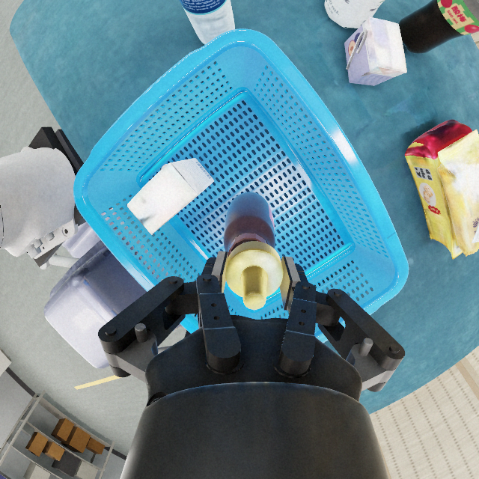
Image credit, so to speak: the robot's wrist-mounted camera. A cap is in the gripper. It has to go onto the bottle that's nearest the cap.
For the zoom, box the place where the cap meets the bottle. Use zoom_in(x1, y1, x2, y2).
zoom_in(170, 200, 300, 330)
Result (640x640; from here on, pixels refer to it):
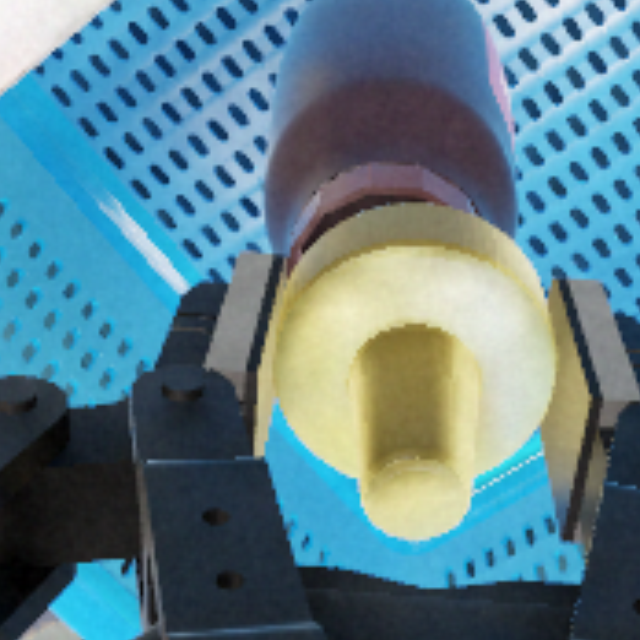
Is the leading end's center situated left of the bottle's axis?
No
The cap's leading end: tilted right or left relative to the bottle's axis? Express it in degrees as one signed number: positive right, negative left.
0
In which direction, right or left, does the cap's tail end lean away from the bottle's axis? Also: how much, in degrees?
0°
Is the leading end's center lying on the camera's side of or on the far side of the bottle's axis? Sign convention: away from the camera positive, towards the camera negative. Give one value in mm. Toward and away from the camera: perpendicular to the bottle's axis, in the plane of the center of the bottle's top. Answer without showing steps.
-1.6
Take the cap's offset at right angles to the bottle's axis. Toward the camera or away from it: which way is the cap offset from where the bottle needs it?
Toward
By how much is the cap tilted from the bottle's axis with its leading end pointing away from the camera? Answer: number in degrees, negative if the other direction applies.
0
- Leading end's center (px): x=413, y=326
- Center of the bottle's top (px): x=388, y=281
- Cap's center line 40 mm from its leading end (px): x=415, y=478
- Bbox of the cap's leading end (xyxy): [280, 201, 547, 438]
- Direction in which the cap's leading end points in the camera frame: [0.05, -0.36, 0.93]
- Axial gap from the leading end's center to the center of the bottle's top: 19.0 mm
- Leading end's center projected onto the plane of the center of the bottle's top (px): x=413, y=273
